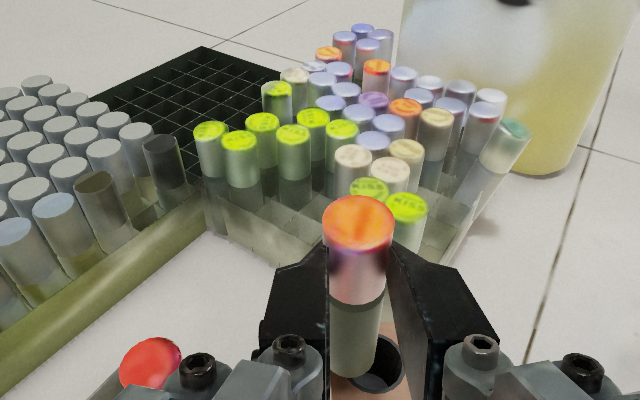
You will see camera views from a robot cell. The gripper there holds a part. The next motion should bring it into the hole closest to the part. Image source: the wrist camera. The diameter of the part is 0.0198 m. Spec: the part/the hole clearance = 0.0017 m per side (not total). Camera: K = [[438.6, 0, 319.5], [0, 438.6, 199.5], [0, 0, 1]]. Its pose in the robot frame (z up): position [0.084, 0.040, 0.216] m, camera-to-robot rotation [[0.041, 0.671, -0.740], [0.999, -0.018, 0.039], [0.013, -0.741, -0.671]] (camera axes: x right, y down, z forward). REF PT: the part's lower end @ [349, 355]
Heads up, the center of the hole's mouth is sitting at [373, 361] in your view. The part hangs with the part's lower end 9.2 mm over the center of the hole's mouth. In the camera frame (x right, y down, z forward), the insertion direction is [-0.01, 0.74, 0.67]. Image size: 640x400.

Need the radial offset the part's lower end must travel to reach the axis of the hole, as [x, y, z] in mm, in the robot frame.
[-1.7, 10.7, 0.0]

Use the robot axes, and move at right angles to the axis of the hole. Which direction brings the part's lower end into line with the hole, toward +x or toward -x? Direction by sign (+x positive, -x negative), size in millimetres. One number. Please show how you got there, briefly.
Move to the right ≈ 10.0 mm, along [0.25, 0.97, 0.00]
Move further from the camera ≈ 4.3 mm, along [-0.97, 0.25, 0.00]
x: 10.0 × 0.25 + 4.3 × -0.97 = -1.7 mm
Final answer: -1.7

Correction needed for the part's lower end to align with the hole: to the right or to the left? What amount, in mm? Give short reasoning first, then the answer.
Leading end at [349, 355], hole at [373, 361]
Gap along the axis ≈ 9.2 mm
Pushed straight in, it lands at [347, 366]
Its miss has a component of 24.7 px to the left
Scale that way ≈ 2.48 px/mm
Offset = 24.7 / 2.48 = 10.0 mm
Final answer: 10.0 mm right

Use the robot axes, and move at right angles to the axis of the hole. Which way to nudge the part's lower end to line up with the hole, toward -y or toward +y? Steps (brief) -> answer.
Move to the right ≈ 10.0 mm, along [0.25, 0.97, 0.00]
Move further from the camera ≈ 4.3 mm, along [-0.97, 0.25, 0.00]
y: 10.0 × 0.97 + 4.3 × 0.25 = 10.8 mm
Final answer: +y

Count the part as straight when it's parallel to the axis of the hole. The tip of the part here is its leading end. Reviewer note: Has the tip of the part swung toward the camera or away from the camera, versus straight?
The tip has swung 2° away from the camera.

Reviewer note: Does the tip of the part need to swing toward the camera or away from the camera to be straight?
The tip needs to swing 2° toward the camera.

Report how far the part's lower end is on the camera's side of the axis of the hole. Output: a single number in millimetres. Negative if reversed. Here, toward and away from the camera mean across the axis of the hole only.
4.3

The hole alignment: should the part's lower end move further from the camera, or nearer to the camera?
further

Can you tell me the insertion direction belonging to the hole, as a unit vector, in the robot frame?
[0.00, 0.00, -1.00]

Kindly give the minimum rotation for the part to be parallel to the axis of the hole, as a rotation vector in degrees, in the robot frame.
[-2, -2, 0]

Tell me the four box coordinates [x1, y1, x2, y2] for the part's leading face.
[324, 332, 373, 379]

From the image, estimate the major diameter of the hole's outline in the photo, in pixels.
58

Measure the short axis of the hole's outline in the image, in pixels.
52

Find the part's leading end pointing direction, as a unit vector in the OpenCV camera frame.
[0.01, 0.72, 0.69]
